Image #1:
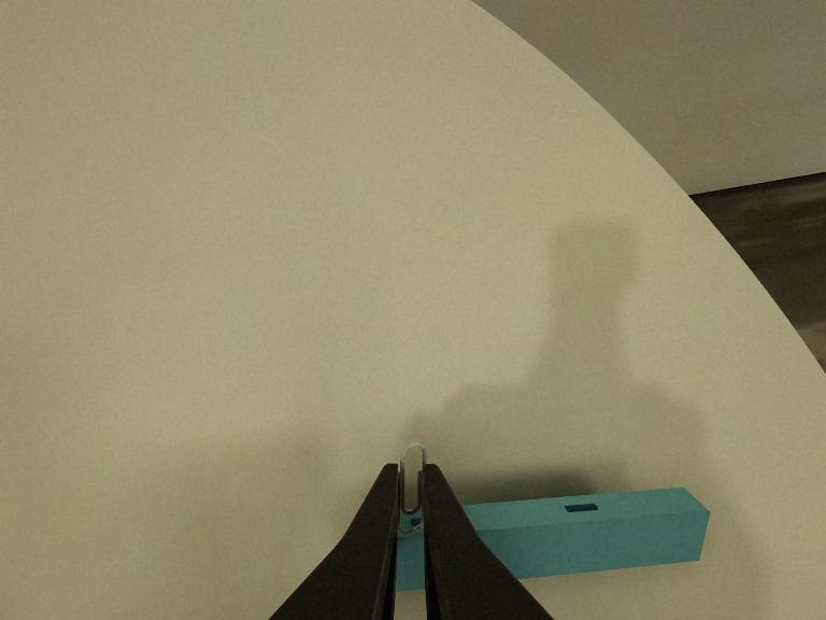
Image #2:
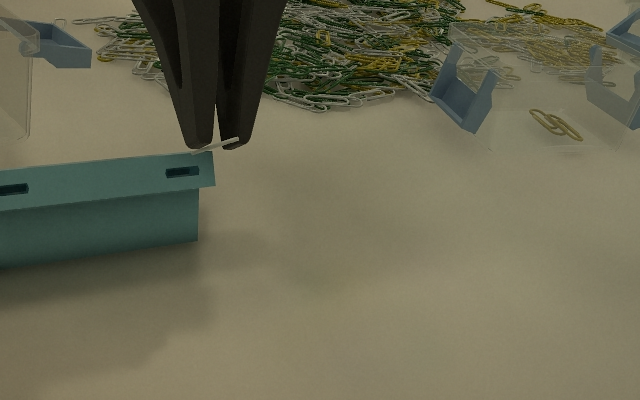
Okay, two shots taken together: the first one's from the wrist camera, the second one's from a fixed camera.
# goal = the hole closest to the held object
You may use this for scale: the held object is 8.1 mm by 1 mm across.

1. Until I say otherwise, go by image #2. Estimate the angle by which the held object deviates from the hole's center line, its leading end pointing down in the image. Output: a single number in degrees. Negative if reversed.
5
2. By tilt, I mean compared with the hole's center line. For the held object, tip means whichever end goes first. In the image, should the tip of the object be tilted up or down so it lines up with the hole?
up
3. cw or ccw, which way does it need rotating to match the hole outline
cw
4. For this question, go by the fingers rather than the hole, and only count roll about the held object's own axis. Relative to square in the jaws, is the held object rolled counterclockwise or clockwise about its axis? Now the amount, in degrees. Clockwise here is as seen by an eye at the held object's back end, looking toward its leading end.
counterclockwise, 18 degrees
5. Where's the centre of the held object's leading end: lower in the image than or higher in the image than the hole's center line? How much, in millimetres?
higher, 6 mm
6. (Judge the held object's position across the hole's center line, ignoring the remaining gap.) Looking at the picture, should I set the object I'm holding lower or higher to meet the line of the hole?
lower
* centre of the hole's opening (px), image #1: (427, 521)
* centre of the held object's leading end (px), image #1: (410, 534)
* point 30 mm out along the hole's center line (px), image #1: (429, 425)
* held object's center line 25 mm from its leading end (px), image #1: (411, 457)
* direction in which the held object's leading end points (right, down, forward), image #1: [-0.01, 0.93, 0.35]
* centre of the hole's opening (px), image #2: (182, 172)
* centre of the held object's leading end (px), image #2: (200, 150)
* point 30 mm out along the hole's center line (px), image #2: (213, 175)
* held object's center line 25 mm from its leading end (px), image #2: (227, 142)
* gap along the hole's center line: 1 mm
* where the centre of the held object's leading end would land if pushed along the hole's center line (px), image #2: (199, 150)
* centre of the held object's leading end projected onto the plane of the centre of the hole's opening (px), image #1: (410, 537)
